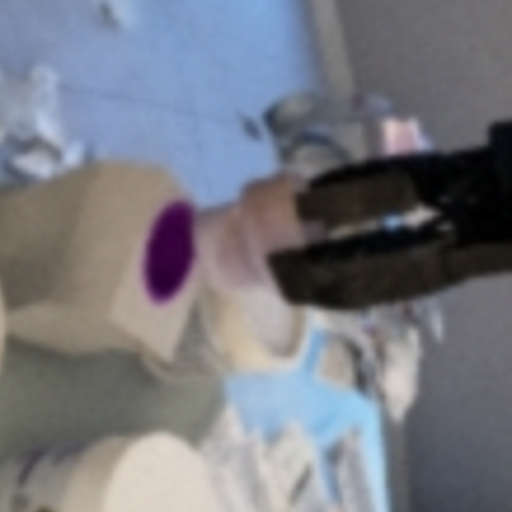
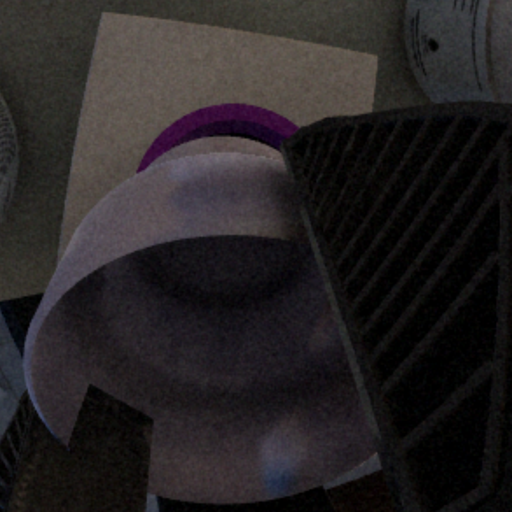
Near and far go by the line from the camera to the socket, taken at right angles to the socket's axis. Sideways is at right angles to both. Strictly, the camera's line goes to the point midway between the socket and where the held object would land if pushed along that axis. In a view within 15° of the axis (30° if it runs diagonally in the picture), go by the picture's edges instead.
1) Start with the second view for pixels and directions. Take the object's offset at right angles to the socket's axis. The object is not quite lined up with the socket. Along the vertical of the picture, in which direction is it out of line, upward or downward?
Downward
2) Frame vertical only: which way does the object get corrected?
Toward the top
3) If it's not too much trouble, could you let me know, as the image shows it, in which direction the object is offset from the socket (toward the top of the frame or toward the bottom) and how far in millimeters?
Toward the bottom of the frame, 4.5 mm
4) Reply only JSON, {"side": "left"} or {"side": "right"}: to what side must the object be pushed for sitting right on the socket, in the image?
{"side": "right"}
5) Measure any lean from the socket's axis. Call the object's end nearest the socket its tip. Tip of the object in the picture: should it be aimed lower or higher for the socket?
lower
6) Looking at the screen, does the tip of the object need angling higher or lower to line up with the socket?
Lower
